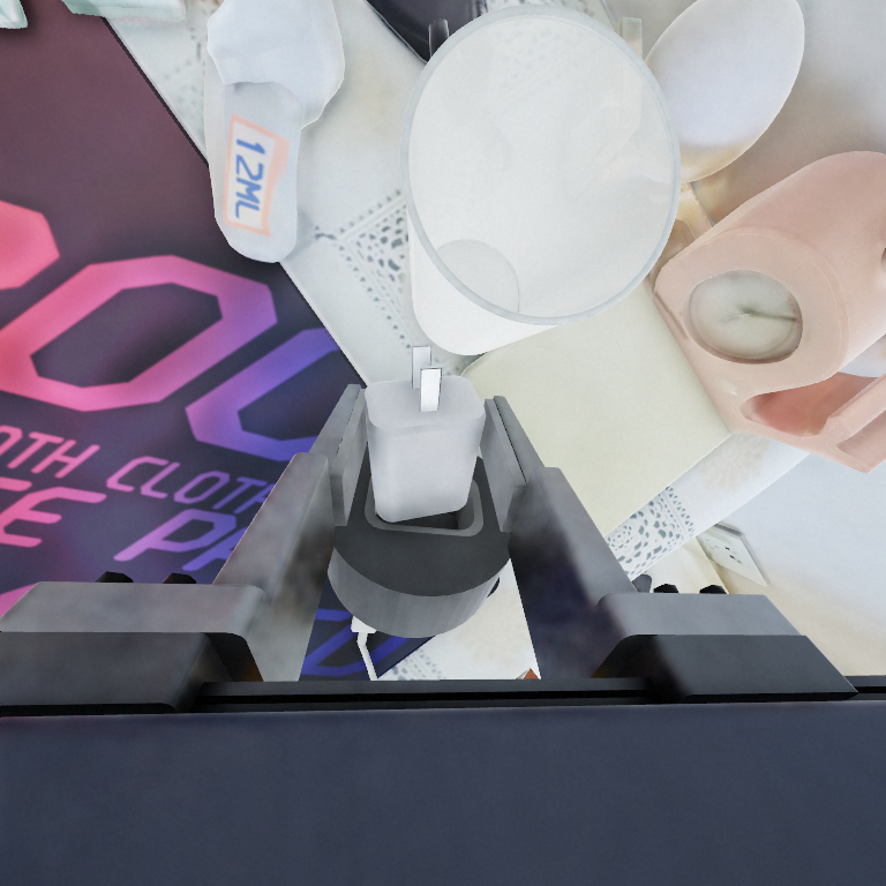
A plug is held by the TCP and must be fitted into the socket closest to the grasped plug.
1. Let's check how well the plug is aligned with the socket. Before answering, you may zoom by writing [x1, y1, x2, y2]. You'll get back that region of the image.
[240, 330, 560, 650]
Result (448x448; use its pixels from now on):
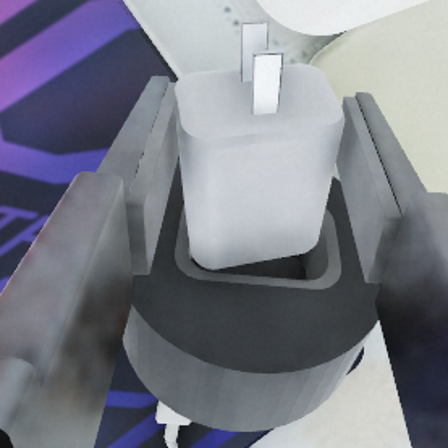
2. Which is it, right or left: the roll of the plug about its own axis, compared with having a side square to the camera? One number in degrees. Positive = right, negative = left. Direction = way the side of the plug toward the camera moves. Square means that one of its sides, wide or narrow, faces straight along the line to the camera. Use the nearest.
14
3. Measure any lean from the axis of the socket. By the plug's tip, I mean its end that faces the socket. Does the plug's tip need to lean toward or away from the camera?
It needs to lean toward the camera.
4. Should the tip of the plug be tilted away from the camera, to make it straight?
No
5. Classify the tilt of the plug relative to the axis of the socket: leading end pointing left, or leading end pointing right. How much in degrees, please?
5° right
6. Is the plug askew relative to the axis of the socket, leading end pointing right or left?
right
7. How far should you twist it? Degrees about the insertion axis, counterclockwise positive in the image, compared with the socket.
-13
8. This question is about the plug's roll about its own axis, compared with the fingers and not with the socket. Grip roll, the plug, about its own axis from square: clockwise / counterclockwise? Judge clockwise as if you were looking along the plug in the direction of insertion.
counterclockwise
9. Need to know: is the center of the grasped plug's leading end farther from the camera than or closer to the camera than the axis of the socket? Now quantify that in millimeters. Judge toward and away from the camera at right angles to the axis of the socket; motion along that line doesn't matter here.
1.0 mm closer
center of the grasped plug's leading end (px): (251, 229)
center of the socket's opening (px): (260, 236)
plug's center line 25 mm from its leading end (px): (254, 177)
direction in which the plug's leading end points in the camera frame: [-0.08, 0.70, 0.71]
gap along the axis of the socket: 3.1 mm
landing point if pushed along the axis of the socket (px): (250, 236)
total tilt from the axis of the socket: 8°
